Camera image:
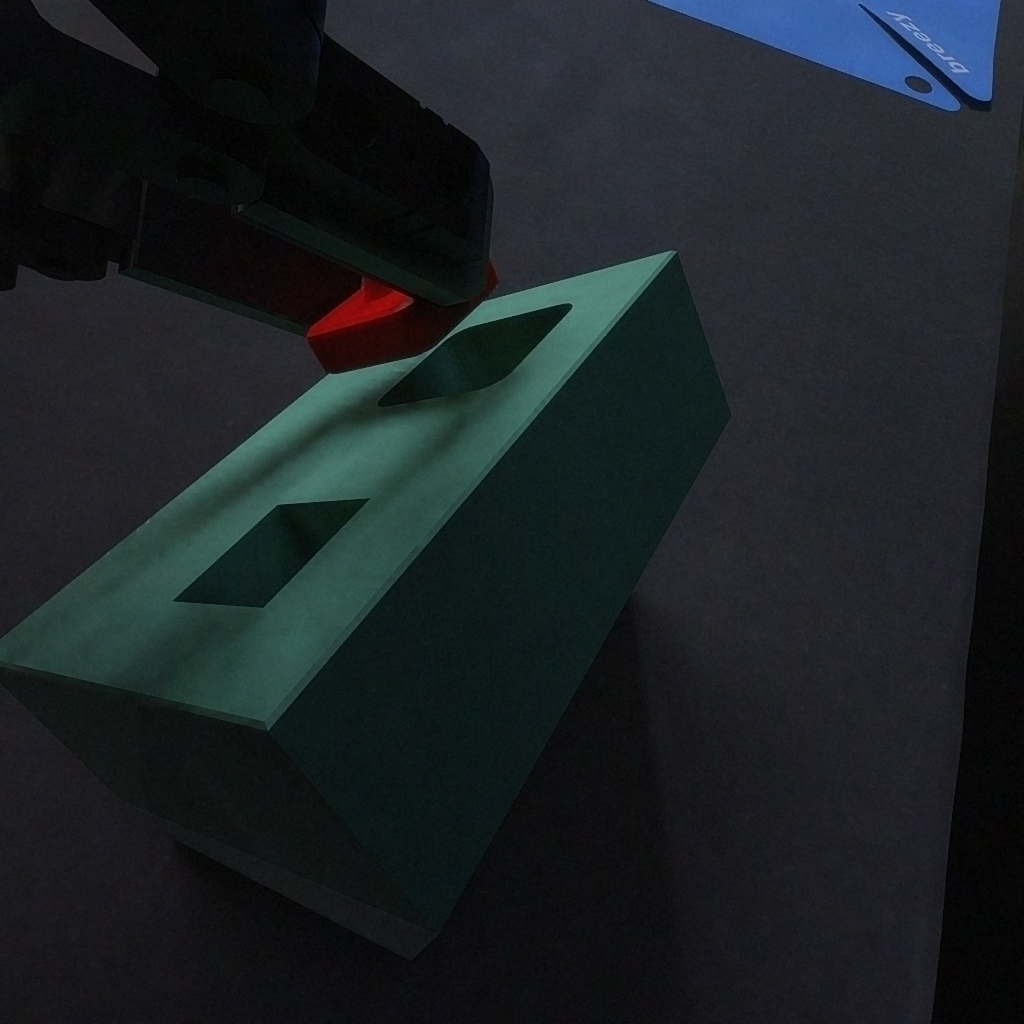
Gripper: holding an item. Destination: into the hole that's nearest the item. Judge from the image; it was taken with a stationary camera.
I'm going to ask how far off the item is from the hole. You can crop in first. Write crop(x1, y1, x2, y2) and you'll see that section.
crop(240, 80, 670, 510)
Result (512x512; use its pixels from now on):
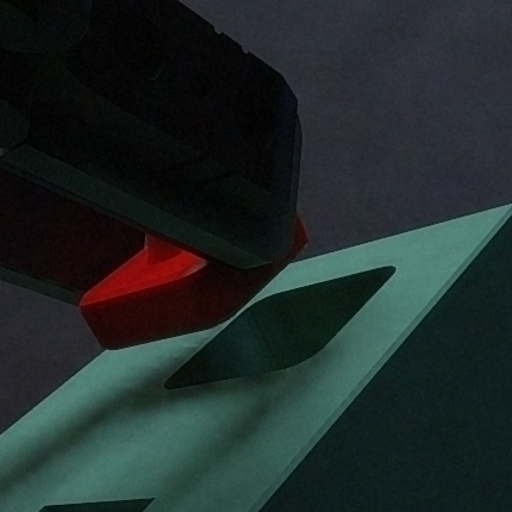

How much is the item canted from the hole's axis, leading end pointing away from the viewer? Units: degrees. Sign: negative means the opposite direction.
1

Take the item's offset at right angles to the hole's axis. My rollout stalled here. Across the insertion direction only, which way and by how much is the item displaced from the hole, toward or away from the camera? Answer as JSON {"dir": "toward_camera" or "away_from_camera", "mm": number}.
{"dir": "toward_camera", "mm": 1.3}

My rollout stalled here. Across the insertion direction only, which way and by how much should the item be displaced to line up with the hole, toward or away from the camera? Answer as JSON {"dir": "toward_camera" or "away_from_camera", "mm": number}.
{"dir": "away_from_camera", "mm": 1.3}

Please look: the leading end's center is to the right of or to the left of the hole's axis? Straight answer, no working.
Left

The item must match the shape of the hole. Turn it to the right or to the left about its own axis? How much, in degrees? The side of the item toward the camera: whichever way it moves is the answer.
0 degrees

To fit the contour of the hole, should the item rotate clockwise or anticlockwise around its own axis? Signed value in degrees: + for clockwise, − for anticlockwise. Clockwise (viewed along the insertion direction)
0

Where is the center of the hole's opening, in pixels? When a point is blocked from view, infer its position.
[279, 326]

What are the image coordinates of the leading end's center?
[208, 297]

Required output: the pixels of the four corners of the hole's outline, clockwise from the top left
[152, 392], [258, 297], [406, 260], [307, 365]

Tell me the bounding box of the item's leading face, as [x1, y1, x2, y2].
[94, 237, 321, 358]

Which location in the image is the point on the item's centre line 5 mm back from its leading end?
[190, 265]

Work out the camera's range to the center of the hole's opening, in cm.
13.9 cm

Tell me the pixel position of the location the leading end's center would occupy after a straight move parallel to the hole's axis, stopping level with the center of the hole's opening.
[236, 351]

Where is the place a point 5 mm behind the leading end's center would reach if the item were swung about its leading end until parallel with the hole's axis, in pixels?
[191, 265]
